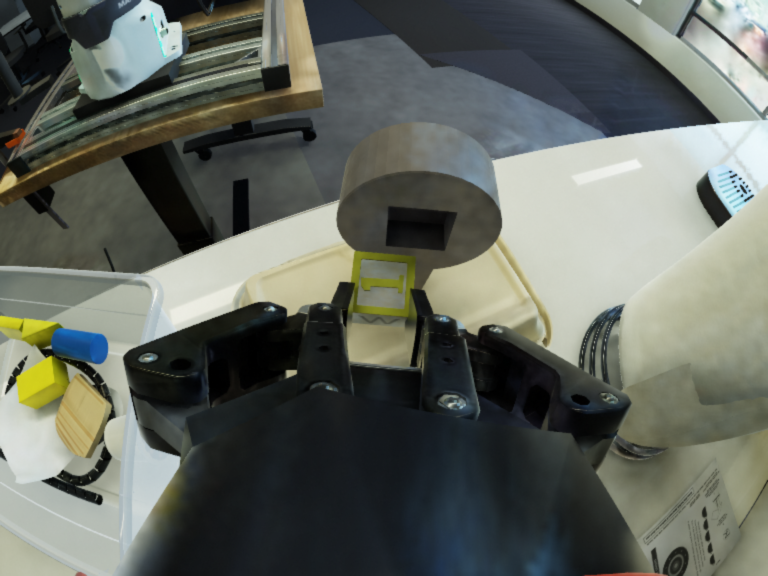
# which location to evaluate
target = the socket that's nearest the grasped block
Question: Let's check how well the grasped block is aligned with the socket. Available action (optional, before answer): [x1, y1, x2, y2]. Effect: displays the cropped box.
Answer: [270, 160, 510, 400]
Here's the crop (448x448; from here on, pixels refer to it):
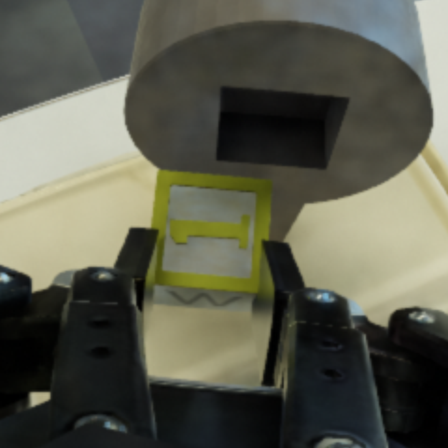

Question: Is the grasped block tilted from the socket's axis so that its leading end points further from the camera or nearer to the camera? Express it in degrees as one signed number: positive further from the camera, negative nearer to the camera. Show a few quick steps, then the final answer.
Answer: If it were straight, the grasped block would be seen about 60° from end-on
It's seen about 71° from end-on
Its back end leans 71 - 60 = 11° further from the camera, so its leading end points nearer to the camera
=> -11

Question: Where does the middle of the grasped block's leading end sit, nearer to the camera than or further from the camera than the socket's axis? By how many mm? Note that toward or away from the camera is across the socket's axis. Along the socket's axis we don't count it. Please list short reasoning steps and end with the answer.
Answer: Leading end at [212, 194], socket at [278, 131]
Gap along the axis ≈ 11.8 mm
Pushed straight in, it lands at [215, 157]
Its miss has a component of 30.0 px further from the camera
Scale that way ≈ 2.06 px/mm
Offset = 30.0 / 2.06 = 14.6 mm
=> 14.6 mm further

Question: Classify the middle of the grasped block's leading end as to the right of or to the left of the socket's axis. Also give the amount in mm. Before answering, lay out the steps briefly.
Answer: Leading end at [212, 194], socket at [278, 131]
Gap along the axis ≈ 11.8 mm
Pushed straight in, it lands at [215, 157]
Its miss has a component of 61.3 px to the left
Scale that way ≈ 3.69 px/mm
Offset = 61.3 / 3.69 = 16.6 mm
=> 16.6 mm left

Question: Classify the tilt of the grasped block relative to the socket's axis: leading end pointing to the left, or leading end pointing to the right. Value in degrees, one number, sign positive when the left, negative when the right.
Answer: -1
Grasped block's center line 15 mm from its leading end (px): [208, 247]
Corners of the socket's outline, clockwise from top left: [221, 86], [350, 97], [326, 169], [215, 160]
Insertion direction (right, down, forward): [0.07, -0.90, 0.44]
